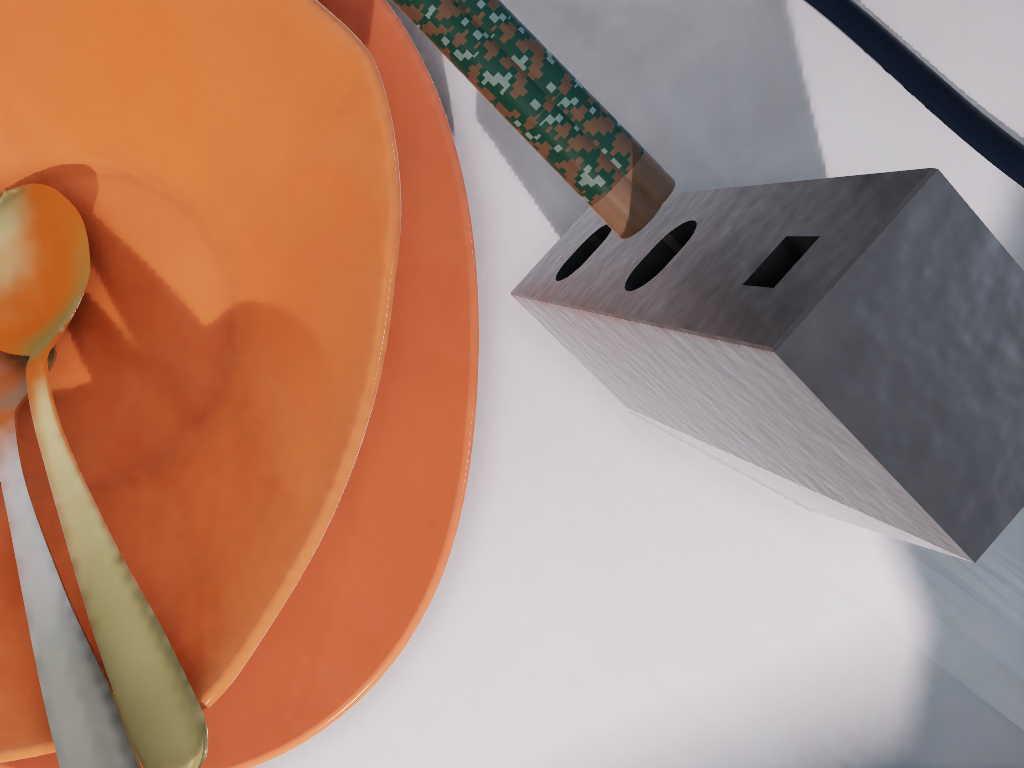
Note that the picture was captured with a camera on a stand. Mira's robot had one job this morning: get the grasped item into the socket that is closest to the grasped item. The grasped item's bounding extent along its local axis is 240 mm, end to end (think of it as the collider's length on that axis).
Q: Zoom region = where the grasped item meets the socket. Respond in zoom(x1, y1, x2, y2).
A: zoom(460, 0, 860, 400)
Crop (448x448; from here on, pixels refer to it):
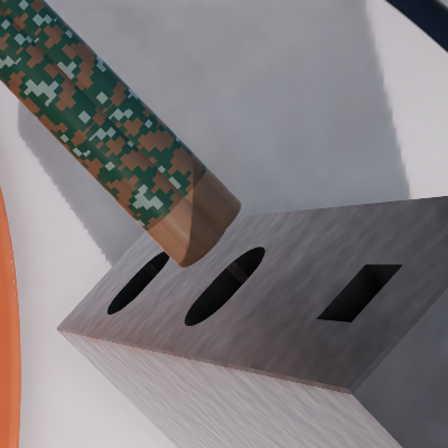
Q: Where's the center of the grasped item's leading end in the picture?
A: [213, 237]
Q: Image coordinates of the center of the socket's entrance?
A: [224, 286]
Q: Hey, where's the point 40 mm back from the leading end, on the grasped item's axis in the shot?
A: [26, 44]
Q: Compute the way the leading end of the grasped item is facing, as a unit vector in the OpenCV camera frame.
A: [0.71, 0.66, 0.25]
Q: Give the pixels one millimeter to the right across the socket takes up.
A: 6.5
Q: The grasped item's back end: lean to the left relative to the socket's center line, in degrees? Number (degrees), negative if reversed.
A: 0.5
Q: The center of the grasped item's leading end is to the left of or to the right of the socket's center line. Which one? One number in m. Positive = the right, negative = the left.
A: 0.0039
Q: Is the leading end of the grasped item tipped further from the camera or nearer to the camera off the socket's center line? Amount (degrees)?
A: Nearer, 0.5°
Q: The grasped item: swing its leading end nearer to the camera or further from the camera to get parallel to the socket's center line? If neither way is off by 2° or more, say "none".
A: none
